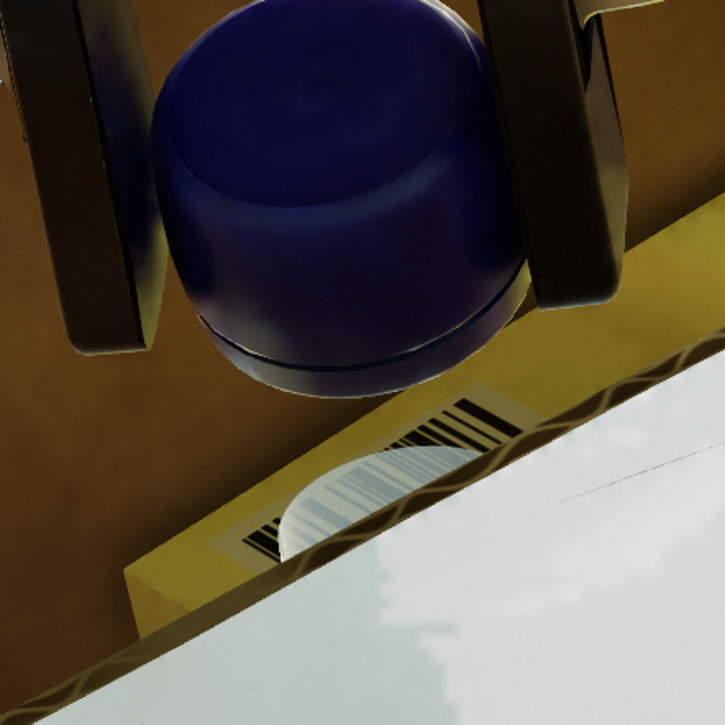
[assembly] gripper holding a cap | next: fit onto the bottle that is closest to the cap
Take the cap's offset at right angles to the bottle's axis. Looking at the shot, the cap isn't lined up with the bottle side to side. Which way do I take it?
Left

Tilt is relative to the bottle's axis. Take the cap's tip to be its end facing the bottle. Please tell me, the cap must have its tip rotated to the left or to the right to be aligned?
To the left.

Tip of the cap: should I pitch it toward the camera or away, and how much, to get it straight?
Toward, 14.6°

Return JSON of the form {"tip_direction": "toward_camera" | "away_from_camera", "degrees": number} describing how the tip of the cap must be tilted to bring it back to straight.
{"tip_direction": "toward_camera", "degrees": 14.6}

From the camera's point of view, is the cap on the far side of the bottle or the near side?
The near side

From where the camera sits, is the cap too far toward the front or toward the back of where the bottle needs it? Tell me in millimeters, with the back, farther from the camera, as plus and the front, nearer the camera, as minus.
-8 mm
